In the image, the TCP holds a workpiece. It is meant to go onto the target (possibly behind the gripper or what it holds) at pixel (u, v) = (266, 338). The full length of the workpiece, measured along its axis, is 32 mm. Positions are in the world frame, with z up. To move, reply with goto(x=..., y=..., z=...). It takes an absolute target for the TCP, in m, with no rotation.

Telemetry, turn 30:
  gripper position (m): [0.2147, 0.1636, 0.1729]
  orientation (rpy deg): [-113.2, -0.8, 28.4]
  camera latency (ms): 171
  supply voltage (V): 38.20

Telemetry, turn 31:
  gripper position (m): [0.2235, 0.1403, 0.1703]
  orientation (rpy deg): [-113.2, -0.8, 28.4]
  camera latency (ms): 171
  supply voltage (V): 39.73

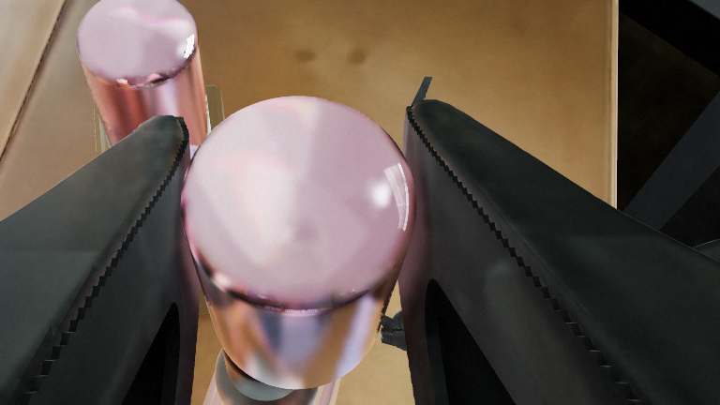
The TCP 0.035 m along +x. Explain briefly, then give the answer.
Now at [0.2235, 0.1403, 0.1703]
Move by [0.0350, 0.0000, 0.0000]
x: 0.2235 + 0.0350 = 0.2585
y: 0.1403 + 0.0000 = 0.1403
z: 0.1703 + 0.0000 = 0.1703
=> goto(x=0.2585, y=0.1403, z=0.1703)
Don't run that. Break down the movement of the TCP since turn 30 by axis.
[0.0088, -0.0233, -0.0026]
